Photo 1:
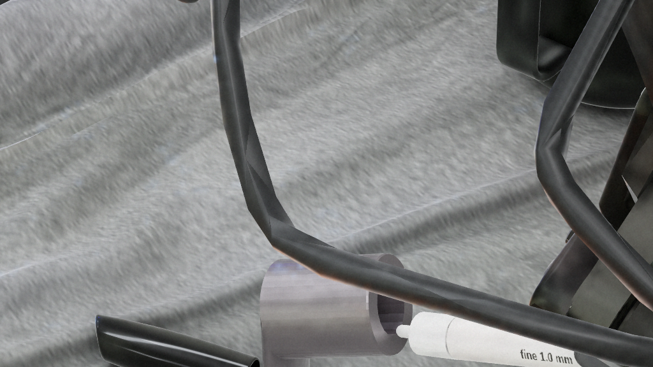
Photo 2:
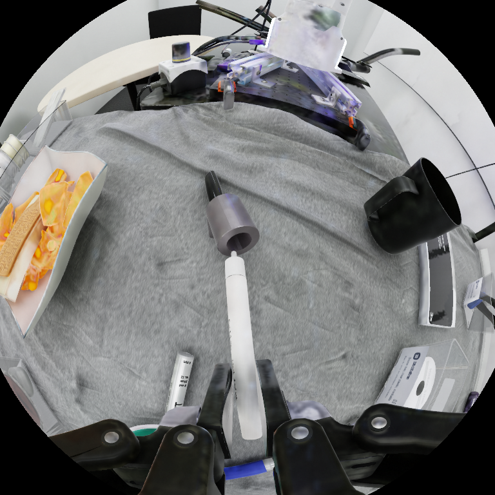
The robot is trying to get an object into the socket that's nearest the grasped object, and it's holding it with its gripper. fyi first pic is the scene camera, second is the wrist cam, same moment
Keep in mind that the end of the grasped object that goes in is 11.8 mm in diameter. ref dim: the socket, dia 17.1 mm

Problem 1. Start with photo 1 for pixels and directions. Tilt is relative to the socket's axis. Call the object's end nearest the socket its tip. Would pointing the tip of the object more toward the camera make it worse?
No

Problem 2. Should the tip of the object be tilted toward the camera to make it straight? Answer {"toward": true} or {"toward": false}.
{"toward": true}

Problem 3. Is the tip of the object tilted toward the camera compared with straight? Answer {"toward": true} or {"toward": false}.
{"toward": false}

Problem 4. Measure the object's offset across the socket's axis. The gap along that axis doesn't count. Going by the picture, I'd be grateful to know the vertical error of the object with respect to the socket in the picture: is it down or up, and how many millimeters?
Down, 7.2 mm

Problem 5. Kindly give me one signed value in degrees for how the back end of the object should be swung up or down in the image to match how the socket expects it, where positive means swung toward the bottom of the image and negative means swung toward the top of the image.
-7°
